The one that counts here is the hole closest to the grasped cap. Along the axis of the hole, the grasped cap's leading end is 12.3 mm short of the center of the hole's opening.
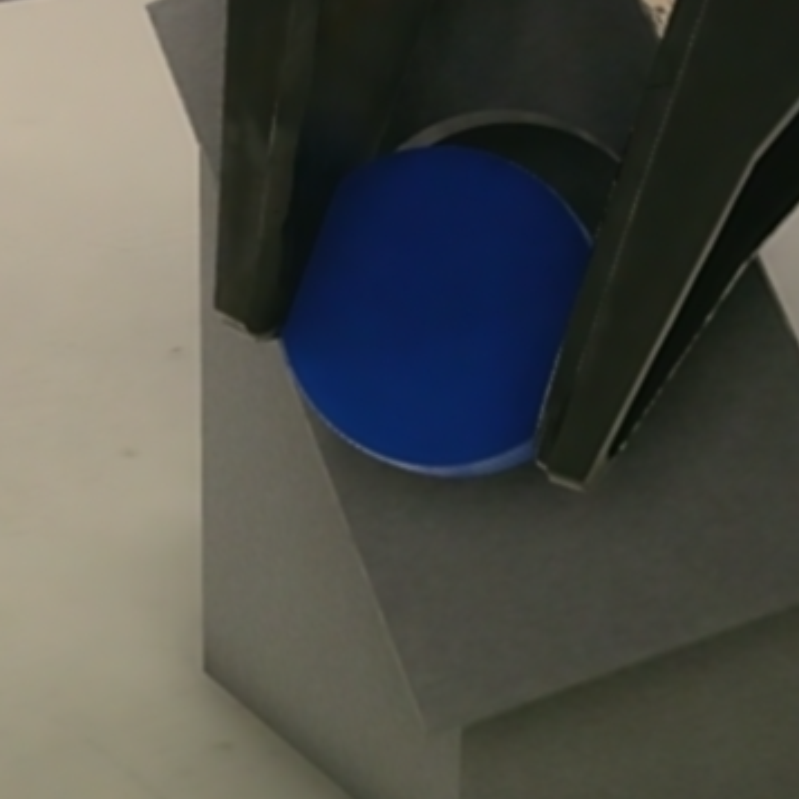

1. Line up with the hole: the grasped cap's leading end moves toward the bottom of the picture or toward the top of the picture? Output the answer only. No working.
up
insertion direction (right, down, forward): [0.31, 0.19, 0.93]
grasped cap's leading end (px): (453, 317)
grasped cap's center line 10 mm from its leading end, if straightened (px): (437, 307)
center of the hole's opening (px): (499, 268)
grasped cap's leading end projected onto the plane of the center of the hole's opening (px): (472, 329)
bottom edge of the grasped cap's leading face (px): (458, 476)
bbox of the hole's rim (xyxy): [340, 110, 664, 431]
